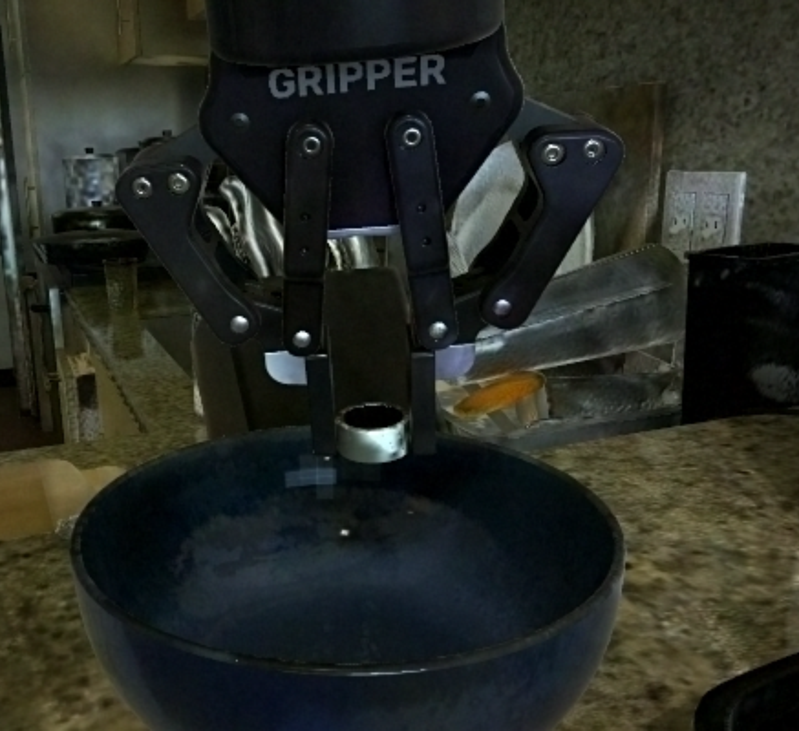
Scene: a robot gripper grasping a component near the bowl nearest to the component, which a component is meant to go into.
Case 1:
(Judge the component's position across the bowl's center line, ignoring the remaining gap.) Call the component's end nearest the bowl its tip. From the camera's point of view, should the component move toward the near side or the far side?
Toward the far side.

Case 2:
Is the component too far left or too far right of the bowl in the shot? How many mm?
Right, 11.6 mm

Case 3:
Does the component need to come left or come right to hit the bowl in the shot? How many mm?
Left, 11.6 mm

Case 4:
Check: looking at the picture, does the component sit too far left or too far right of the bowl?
Too far right

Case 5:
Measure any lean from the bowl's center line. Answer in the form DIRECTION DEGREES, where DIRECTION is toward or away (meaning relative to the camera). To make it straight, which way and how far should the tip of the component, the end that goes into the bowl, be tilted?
toward 5
